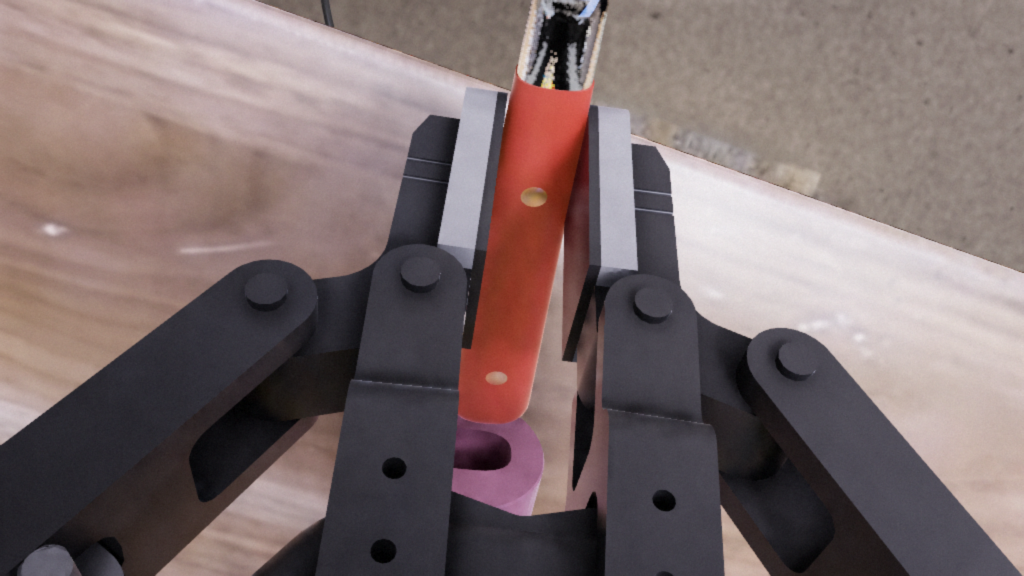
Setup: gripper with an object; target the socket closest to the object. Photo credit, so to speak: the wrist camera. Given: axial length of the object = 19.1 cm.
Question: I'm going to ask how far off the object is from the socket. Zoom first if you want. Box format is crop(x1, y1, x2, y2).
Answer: crop(250, 140, 630, 520)
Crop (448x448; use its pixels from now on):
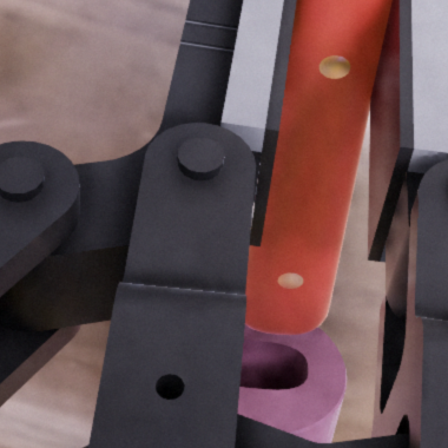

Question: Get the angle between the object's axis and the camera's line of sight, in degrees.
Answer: 36°

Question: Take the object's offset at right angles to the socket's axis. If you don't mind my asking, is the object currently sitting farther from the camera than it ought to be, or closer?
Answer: farther

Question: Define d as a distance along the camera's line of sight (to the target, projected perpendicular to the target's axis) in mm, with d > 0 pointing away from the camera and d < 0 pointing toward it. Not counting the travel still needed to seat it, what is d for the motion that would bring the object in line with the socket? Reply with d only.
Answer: -5.3

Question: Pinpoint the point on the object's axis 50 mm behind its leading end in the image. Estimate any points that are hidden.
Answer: (317, 130)

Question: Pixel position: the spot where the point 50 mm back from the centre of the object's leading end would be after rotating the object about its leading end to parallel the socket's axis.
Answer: (325, 93)

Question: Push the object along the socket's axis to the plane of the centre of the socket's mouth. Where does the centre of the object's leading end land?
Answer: (272, 346)

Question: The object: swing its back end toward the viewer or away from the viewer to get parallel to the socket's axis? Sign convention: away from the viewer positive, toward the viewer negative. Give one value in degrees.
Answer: 11

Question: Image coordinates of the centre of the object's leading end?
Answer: (277, 321)

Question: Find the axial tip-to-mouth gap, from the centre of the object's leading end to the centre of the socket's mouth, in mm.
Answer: 6.4 mm

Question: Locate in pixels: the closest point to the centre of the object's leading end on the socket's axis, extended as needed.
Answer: (262, 339)

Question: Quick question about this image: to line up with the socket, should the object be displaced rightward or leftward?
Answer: It should be displaced leftward.
